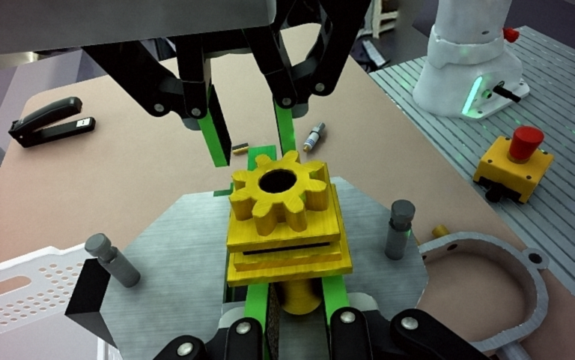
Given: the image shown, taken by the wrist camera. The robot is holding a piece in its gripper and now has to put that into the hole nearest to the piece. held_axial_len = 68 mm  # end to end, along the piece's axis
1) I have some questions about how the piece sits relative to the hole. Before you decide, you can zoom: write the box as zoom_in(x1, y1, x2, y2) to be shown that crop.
zoom_in(180, 40, 500, 360)
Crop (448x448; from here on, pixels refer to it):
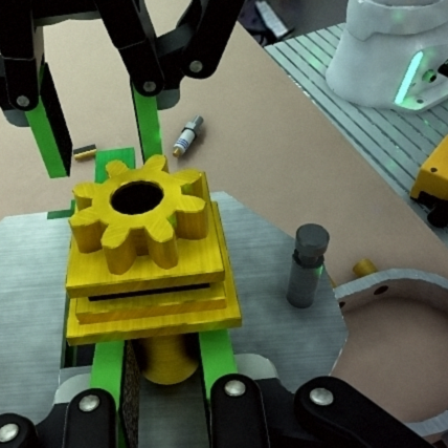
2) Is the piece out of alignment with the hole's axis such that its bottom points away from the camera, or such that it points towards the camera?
Towards
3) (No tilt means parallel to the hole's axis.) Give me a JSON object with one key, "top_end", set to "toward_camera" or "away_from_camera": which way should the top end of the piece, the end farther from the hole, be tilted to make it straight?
{"top_end": "toward_camera"}
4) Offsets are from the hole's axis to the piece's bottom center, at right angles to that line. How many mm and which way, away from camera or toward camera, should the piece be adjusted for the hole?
25.1 mm away from the camera.
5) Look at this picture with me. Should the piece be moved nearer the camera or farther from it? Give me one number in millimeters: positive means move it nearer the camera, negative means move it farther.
-25.1 mm
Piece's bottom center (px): (168, 353)
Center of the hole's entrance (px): (112, 315)
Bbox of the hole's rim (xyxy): [60, 269, 163, 368]
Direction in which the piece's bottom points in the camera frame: [0.13, 0.76, 0.64]
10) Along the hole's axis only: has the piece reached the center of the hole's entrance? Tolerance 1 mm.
No
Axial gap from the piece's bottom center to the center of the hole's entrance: 9.4 mm
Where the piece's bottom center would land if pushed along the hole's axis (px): (170, 365)
